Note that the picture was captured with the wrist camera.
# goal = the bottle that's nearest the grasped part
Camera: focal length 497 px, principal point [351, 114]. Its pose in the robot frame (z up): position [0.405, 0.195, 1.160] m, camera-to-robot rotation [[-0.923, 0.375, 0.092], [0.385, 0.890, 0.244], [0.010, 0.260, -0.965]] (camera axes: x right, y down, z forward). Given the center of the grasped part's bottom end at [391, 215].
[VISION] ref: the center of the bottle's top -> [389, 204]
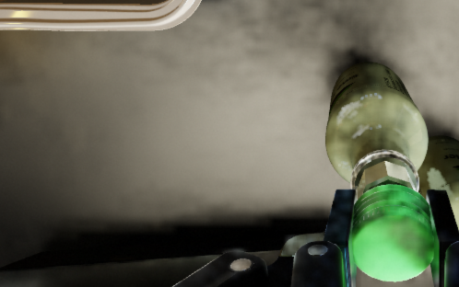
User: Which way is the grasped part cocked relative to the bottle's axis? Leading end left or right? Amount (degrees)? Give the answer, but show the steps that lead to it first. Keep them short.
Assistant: Leading end at [391, 215]
10 mm back along its center line: [391, 235]
If it were straight, that would be at [394, 230]
The difference has a component of 3.4 px left
At about 3.3 px/mm, that's 3.4 / 3.3 = 1.0 mm
Its tail end leans asin(1.0 / 10) = 6° that way, so its leading end points right
Answer: 6° right
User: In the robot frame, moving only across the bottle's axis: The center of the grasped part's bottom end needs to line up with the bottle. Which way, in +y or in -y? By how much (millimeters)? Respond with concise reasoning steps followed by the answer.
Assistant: Move right ≈ -0.1 mm, along [-0.98, 0.20, 0.00]
Move away from the camera ≈ -0.6 mm, along [0.20, 0.98, 0.00]
y: -0.1 × 0.2 + -0.6 × 0.98 = -0.6 mm
Answer: 0.6 mm -y
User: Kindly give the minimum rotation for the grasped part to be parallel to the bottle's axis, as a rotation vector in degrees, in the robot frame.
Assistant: [8, -8, 0]
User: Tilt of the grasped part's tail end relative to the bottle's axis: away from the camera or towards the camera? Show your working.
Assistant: If it were straight, the grasped part would be seen about 27° from end-on
It's seen about 36° from end-on
Its tail end leans 36 - 27 = 9° away from the camera, so its leading end points towards the camera
Answer: Away
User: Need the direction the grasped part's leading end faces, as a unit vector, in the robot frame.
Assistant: [-0.13, -0.13, -0.98]
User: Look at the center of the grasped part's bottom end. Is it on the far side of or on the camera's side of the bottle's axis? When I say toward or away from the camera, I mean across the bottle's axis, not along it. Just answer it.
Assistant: Far side
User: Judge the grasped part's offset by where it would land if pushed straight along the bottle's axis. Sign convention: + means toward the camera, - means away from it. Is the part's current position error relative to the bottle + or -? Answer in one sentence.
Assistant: The error is -.
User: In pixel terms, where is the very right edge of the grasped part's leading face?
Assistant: [431, 210]
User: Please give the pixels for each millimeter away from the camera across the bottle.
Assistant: 2.7
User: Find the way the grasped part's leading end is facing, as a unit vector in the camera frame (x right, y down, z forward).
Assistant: [0.06, -0.42, 0.90]
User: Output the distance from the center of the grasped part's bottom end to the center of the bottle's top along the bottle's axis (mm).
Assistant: 7.1
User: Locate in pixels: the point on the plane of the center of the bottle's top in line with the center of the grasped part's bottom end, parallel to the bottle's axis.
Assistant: [389, 205]
